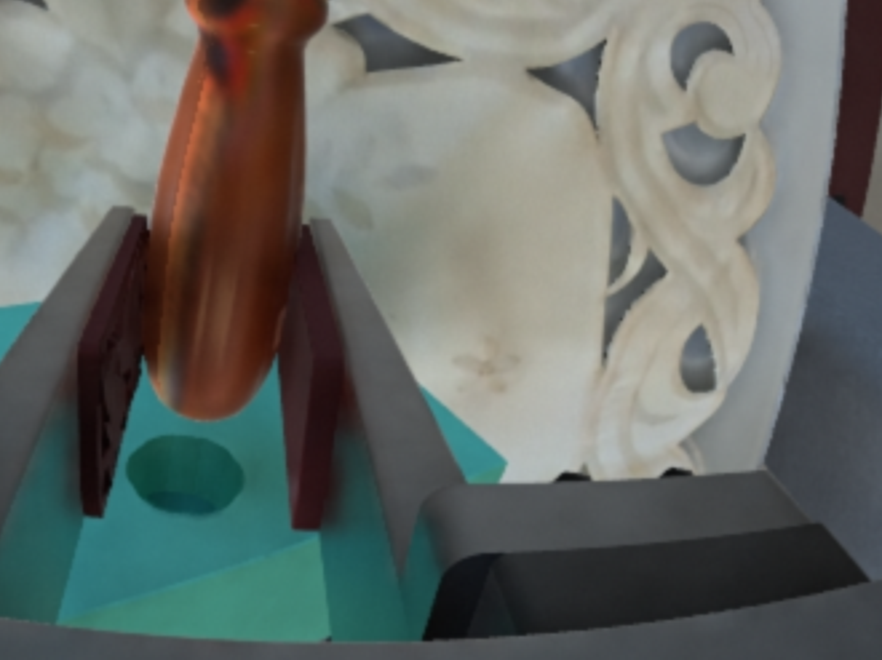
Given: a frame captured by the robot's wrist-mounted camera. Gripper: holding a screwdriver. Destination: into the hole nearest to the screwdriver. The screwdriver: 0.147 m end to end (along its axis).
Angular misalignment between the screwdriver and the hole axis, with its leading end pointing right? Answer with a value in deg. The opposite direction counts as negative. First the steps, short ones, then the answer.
Leading end at (201, 400)
50 mm back along its center line: (245, 86)
If it were straight, that would be at (252, 78)
The difference has a component of 5.4 px left
At about 8.17 px/mm, that's 5.4 / 8.17 = 0.7 mm
Its rear end leans asin(0.7 / 50) = 1° that way, so its leading end points right
Answer: 1
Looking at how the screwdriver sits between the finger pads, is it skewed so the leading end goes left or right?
Left
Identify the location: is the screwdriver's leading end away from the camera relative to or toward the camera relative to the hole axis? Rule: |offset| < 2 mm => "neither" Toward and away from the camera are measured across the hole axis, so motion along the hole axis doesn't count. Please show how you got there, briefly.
Leading end at (201, 400), hole at (185, 472)
Gap along the axis ≈ 25.8 mm
Pushed straight in, it lands at (182, 515)
Its miss has a component of 42.7 px toward the camera
Scale that way ≈ 3.86 px/mm
Offset = 42.7 / 3.86 = 11.1 mm
Answer: Toward
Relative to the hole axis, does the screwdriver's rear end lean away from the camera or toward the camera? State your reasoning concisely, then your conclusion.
Leading end at (201, 400)
50 mm back along its center line: (245, 86)
If it were straight, that would be at (252, 78)
The difference has a component of 7.4 px toward the camera
At about 1.92 px/mm, that's 7.4 / 1.92 = 3.9 mm
Its rear end leans asin(3.9 / 50) = 4° that way, so its leading end points away from the camera
Answer: Toward
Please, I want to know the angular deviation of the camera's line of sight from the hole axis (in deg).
47°
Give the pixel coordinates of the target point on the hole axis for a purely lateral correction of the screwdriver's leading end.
(203, 359)
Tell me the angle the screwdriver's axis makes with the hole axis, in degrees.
5°
